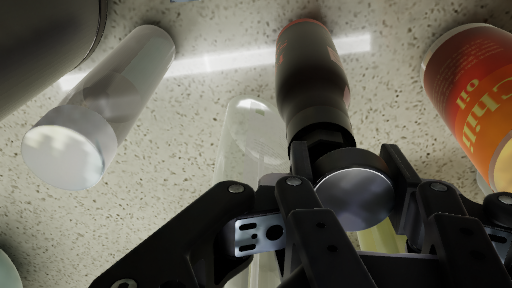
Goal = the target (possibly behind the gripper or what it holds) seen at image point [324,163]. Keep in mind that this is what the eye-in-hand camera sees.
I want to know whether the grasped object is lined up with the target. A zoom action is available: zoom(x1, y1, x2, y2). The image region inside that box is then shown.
zoom(280, 70, 440, 230)
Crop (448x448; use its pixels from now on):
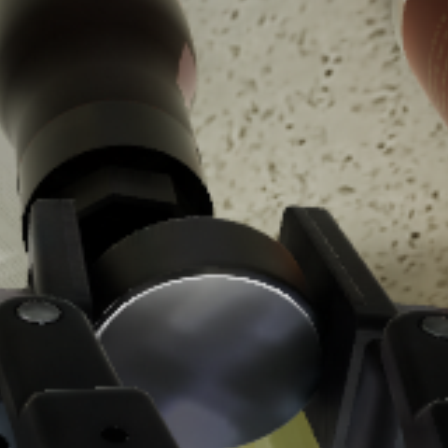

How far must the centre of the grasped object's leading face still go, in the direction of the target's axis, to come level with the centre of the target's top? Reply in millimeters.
21.5 mm

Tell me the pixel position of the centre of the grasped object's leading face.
[189, 310]

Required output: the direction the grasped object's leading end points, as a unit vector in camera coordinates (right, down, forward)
[0.06, -0.53, 0.85]

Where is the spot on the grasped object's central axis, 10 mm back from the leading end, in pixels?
[200, 355]

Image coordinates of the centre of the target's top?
[123, 262]

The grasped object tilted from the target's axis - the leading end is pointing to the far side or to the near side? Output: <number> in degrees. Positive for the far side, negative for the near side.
2

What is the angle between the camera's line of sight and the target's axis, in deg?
37 degrees

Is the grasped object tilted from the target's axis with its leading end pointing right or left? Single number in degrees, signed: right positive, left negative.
0

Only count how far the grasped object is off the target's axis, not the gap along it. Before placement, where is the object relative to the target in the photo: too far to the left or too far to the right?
It's too far to the right.

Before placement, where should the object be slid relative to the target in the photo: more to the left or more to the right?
It should be slid more to the left.

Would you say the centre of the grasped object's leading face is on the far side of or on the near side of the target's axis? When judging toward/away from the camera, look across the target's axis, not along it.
near side

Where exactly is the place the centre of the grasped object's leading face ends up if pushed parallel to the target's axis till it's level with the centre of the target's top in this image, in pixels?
[168, 225]

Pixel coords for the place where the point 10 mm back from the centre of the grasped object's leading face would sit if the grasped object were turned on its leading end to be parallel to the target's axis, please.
[200, 357]

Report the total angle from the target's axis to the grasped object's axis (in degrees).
2 degrees
